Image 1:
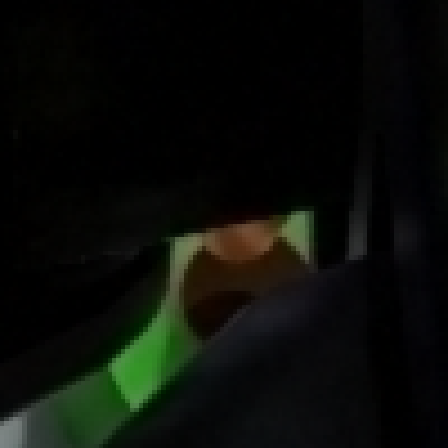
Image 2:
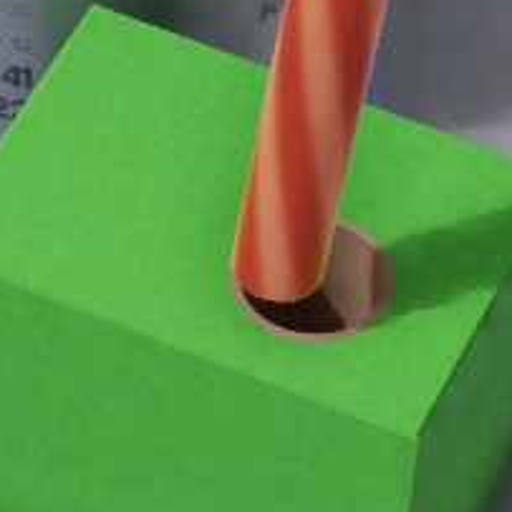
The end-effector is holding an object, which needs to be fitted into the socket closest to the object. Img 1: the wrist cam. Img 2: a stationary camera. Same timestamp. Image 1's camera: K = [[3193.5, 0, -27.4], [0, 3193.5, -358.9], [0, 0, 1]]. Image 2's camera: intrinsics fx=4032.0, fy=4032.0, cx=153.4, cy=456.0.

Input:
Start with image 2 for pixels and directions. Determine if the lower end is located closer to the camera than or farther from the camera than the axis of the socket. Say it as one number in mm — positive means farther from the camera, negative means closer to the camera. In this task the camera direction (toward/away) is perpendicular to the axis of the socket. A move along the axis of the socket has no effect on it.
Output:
-4.9
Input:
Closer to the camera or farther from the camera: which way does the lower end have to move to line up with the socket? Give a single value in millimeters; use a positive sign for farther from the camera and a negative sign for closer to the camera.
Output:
4.9
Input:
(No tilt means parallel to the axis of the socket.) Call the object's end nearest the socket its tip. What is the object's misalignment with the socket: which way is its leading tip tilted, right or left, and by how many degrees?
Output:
Left, 6.0 degrees
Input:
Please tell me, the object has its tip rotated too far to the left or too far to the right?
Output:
Too far to the left.
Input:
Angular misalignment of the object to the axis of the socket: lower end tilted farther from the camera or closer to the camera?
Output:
Closer
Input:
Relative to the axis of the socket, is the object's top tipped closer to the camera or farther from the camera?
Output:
Farther
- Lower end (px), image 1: (236, 219)
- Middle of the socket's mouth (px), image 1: (249, 295)
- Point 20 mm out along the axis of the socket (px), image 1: (264, 226)
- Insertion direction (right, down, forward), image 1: [0.01, 0.50, 0.86]
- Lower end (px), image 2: (276, 271)
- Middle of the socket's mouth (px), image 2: (312, 277)
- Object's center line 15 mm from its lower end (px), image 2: (303, 149)
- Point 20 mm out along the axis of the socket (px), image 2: (324, 134)
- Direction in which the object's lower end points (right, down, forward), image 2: [-0.14, 0.69, 0.71]
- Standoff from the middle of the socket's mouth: 6.2 mm
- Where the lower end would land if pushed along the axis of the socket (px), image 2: (272, 314)
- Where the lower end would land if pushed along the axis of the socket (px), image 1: (232, 240)
